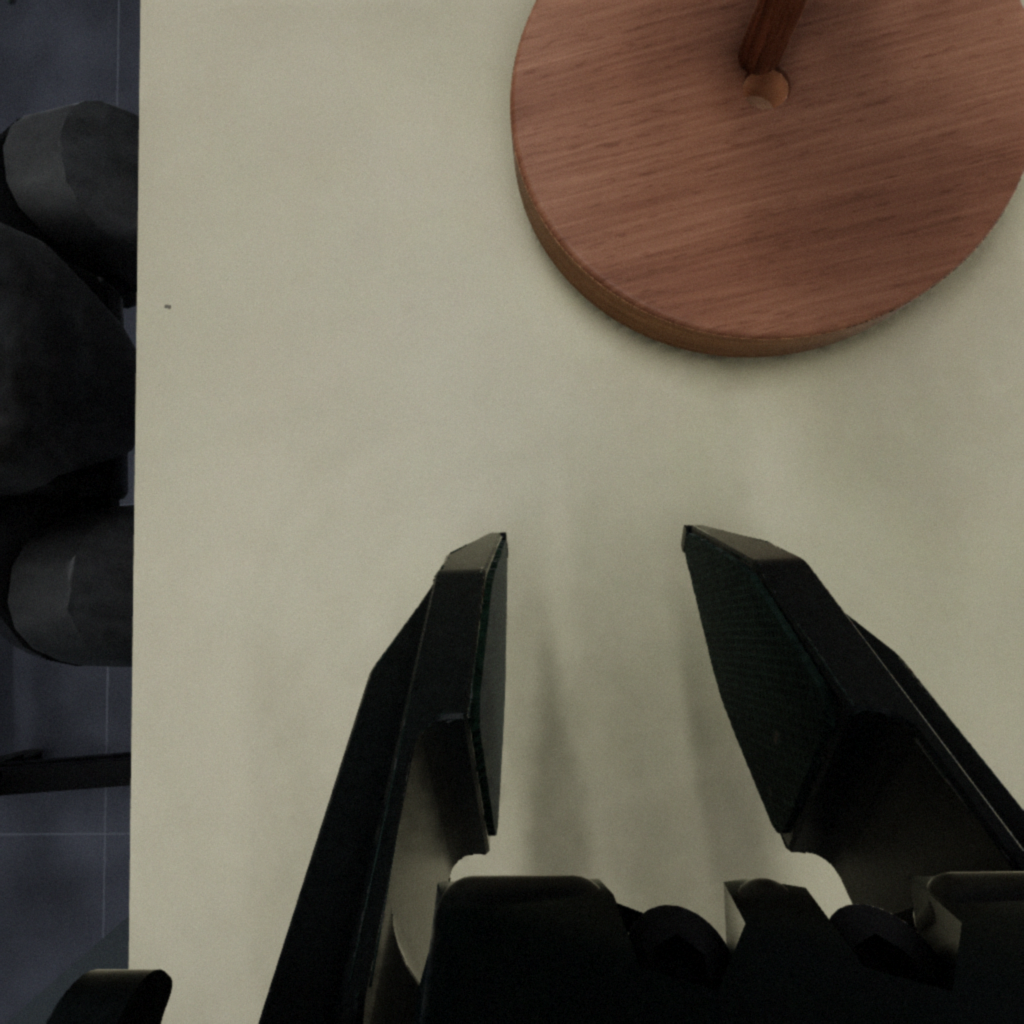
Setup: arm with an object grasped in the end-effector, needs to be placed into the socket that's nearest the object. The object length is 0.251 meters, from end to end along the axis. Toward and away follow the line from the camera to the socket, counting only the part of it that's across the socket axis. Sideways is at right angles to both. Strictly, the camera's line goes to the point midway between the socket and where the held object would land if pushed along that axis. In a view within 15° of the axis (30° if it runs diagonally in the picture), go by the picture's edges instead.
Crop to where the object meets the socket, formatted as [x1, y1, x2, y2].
[690, 0, 850, 160]
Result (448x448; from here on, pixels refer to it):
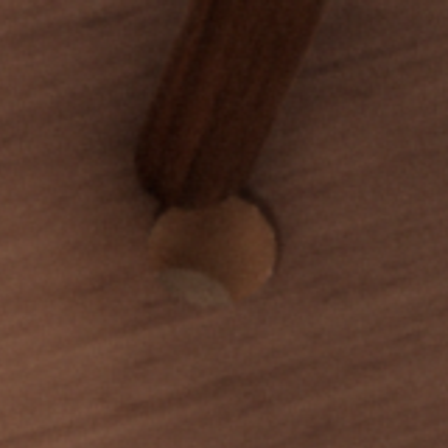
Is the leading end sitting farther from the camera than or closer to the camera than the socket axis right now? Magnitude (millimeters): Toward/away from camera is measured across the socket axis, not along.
7.1 mm farther
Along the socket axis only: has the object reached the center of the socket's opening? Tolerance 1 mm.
Yes
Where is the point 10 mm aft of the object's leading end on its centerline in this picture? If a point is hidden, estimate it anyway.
x=234, y=59
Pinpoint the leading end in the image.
x=192, y=160
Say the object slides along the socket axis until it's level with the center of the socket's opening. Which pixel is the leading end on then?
x=191, y=163
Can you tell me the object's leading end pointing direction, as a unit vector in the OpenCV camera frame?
[0.07, 0.10, 0.99]
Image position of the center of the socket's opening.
x=215, y=242
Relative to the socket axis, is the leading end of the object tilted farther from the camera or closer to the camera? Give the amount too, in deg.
1.2 deg closer
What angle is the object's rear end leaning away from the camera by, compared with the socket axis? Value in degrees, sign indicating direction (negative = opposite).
1.2
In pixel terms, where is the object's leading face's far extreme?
x=215, y=109
